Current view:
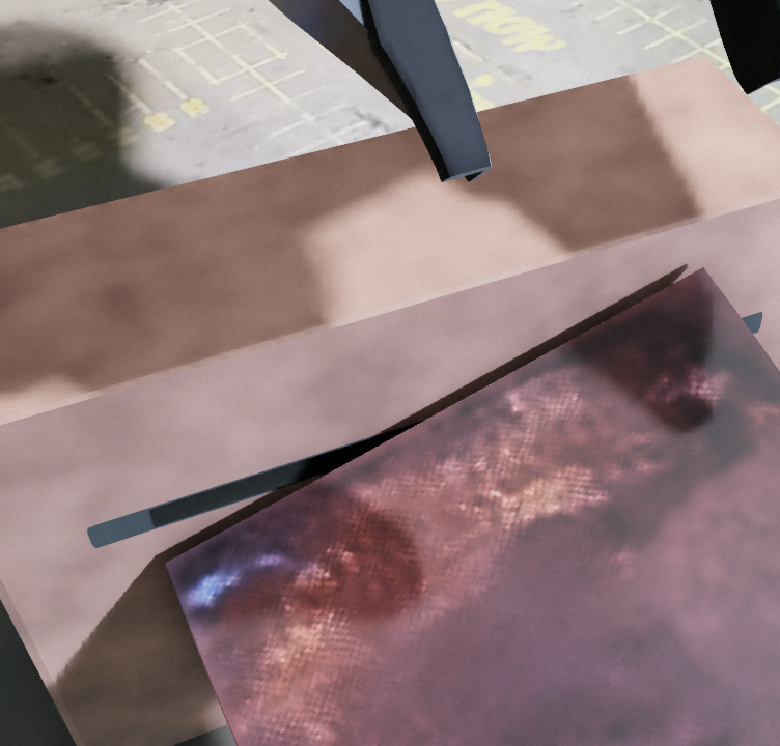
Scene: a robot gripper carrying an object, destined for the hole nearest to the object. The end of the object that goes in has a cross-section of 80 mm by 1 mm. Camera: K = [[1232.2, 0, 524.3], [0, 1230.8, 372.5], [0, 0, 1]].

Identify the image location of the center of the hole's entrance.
(454, 420)
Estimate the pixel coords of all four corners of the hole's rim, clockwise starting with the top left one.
(147, 510), (719, 326), (716, 344), (153, 528)
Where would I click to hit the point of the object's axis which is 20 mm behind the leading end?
(500, 524)
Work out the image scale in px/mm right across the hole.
7.4
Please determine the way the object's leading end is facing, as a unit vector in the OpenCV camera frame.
[-0.41, -0.65, 0.64]
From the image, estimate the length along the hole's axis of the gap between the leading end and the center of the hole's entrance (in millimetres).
2
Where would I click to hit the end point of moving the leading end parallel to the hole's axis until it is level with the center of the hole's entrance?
(432, 401)
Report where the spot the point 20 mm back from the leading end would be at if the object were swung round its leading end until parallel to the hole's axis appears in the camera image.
(500, 525)
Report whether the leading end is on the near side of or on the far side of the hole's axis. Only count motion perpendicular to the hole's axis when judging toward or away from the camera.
Near side
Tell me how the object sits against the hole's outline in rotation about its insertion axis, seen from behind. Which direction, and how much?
Counterclockwise, 17 degrees
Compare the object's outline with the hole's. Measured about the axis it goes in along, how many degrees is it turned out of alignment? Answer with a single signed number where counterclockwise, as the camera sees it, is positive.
+17 degrees
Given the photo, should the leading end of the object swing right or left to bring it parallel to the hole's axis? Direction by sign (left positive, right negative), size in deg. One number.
0
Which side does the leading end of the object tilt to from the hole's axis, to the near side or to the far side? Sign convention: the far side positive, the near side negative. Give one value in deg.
0
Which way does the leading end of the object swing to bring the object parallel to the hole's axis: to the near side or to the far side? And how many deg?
0°
